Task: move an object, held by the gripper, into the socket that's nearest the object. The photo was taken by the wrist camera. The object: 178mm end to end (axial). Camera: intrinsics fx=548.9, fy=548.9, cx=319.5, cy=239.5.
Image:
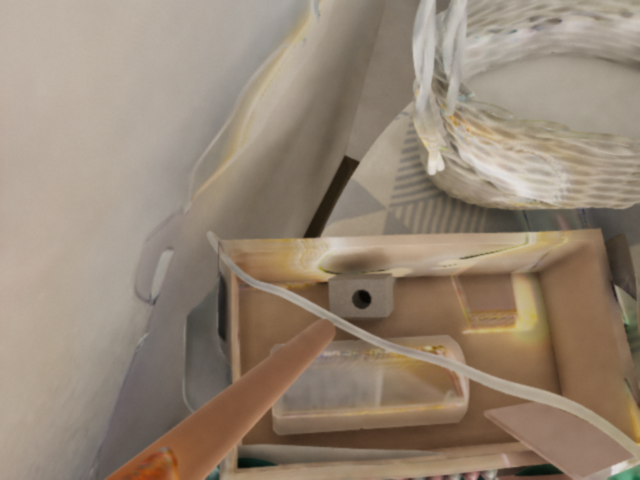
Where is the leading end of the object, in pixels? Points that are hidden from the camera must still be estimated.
(323, 330)

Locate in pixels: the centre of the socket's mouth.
(361, 299)

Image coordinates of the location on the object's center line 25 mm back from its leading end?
(310, 342)

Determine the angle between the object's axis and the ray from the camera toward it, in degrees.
14 degrees

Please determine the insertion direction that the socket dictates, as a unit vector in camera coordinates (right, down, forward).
[0.28, -0.06, 0.96]

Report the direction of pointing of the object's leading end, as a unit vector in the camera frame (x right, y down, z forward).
[0.18, 0.00, 0.98]

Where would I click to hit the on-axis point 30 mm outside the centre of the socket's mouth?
(348, 309)

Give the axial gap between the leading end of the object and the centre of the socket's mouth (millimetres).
90.1 mm

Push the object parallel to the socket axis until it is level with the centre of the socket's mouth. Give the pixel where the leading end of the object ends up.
(369, 294)

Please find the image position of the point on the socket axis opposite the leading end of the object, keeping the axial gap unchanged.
(312, 337)

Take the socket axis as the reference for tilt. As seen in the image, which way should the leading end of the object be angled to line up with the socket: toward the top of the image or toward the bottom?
top

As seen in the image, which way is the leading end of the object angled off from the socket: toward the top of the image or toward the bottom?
bottom

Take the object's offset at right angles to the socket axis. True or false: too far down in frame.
False

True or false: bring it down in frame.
True

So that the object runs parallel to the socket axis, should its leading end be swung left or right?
Right

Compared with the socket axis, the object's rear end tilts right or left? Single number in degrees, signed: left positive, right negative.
-6
